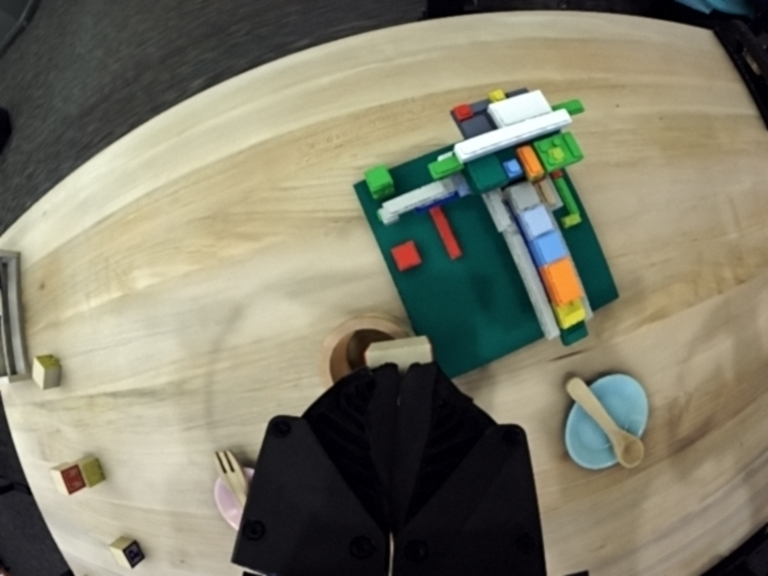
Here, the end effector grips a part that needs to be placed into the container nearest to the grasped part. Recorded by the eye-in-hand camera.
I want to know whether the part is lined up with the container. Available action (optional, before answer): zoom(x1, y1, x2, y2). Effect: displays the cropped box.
zoom(270, 240, 510, 480)
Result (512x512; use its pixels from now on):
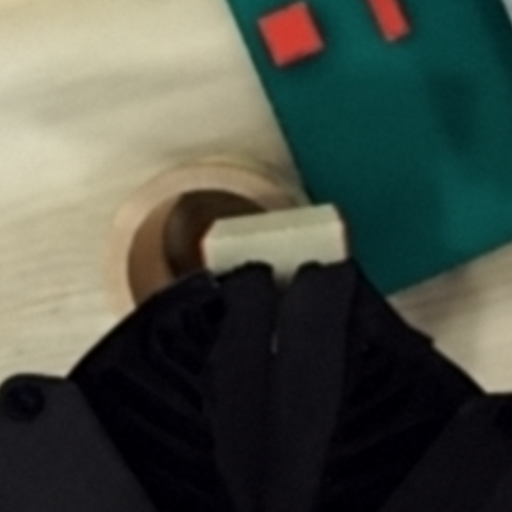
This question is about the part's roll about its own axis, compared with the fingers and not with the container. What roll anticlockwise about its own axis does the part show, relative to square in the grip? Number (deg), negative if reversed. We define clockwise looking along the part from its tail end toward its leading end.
9.7
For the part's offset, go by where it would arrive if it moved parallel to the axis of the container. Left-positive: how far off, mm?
-19 mm
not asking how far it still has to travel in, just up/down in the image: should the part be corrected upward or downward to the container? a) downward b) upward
a
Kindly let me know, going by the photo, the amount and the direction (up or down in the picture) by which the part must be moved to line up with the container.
Down, 3 mm
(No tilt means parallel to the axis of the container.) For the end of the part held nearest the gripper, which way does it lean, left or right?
right
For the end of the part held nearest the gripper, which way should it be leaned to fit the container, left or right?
left
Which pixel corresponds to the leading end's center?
[282, 268]
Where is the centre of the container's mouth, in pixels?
[209, 273]
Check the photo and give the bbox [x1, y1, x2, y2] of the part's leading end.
[213, 203, 349, 331]
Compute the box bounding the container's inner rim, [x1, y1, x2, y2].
[127, 188, 294, 352]
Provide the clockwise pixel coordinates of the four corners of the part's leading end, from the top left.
[213, 220], [334, 203], [349, 315], [230, 331]
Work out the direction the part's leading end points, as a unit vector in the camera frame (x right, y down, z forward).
[0.06, 0.01, 1.00]
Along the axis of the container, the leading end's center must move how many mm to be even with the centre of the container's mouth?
Can't tell exactly when looking along the axis: probably 0 to 13 mm. A look from the side would settle it.
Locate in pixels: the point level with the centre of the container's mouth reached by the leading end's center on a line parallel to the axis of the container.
[283, 262]
